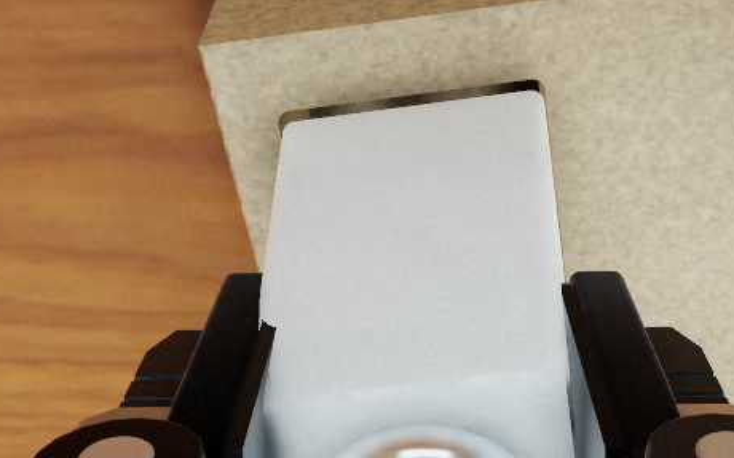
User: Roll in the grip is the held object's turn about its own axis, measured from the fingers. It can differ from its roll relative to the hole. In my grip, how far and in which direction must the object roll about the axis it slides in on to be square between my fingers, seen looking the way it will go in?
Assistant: 8° clockwise
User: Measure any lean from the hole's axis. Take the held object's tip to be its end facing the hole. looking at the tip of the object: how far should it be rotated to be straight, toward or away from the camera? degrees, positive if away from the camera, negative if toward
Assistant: -7°
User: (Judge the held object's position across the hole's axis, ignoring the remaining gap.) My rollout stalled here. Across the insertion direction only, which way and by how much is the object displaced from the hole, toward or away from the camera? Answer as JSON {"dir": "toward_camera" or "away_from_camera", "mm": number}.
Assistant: {"dir": "toward_camera", "mm": 2.4}
